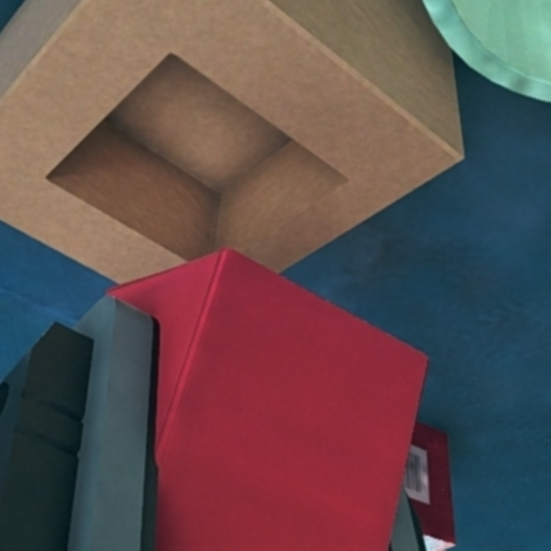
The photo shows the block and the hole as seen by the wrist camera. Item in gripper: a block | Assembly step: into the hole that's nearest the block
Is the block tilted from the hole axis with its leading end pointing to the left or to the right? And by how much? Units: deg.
right, 10°

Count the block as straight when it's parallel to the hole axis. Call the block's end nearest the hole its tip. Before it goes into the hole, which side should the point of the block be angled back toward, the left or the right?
It should be angled back toward the left.

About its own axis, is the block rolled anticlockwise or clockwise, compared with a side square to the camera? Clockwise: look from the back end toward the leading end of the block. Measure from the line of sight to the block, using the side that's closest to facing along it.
clockwise

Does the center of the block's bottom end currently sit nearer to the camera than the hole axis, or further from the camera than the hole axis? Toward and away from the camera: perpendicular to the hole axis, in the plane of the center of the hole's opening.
further

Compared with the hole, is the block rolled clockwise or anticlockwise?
anticlockwise

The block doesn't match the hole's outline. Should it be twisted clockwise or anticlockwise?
clockwise

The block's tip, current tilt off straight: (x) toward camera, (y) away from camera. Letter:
x

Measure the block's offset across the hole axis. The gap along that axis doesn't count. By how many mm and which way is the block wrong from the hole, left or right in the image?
12 mm right

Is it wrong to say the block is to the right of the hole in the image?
No
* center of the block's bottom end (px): [258, 320]
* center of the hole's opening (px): [193, 179]
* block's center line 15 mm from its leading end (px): [226, 429]
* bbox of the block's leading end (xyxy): [106, 244, 431, 372]
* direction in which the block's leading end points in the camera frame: [0.29, -0.88, 0.37]
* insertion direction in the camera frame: [0.10, -0.77, 0.63]
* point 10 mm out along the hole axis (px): [184, 230]
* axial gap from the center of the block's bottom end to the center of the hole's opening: 23 mm
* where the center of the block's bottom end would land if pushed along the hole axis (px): [269, 195]
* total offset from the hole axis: 12 mm
